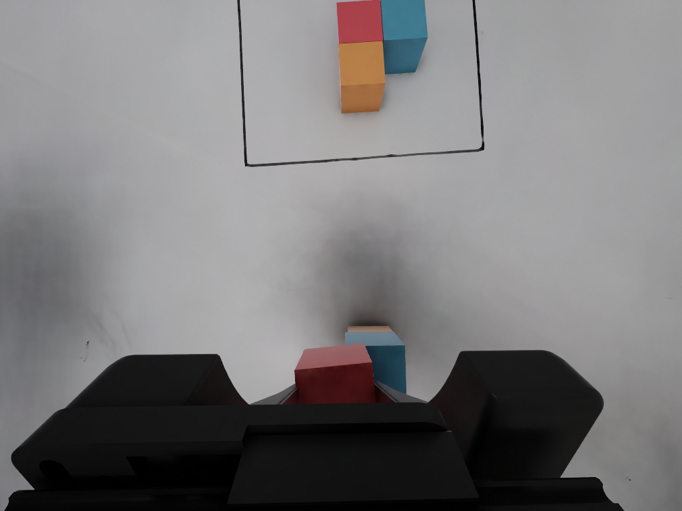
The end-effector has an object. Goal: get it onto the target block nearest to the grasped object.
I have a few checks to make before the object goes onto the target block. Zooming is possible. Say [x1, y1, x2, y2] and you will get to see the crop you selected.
[250, 250, 510, 510]
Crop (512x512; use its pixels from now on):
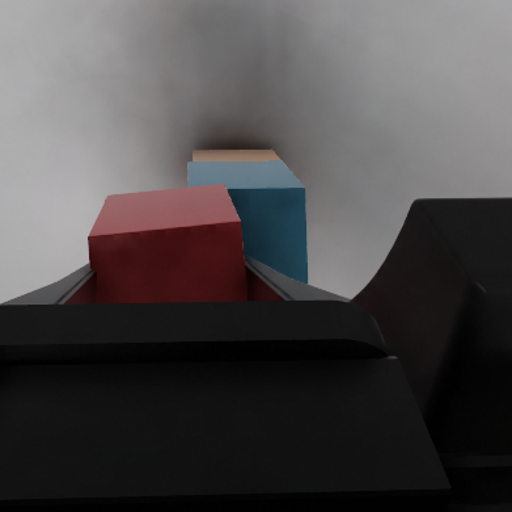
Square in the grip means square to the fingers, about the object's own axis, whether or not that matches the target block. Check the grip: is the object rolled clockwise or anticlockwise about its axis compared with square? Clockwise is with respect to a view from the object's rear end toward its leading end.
Anticlockwise
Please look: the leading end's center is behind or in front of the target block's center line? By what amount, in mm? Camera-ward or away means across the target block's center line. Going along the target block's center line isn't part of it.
In front, 3.1 mm
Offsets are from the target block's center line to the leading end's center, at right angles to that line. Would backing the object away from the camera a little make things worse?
No
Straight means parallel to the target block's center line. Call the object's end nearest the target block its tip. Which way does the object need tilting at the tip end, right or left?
Right
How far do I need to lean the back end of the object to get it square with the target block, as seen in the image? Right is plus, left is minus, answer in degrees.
-2°
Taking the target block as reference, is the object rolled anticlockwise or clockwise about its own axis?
Anticlockwise
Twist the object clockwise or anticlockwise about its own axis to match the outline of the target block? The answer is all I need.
Clockwise
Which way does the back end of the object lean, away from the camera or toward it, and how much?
Toward the camera, 2 degrees.
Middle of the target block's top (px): (248, 249)
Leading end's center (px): (171, 250)
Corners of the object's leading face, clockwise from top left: (107, 195), (224, 183), (236, 306), (116, 319)
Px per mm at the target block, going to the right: 3.0
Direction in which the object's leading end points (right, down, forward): [-0.02, 0.10, 0.99]
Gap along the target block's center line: 1.8 mm
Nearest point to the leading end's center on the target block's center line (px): (248, 251)
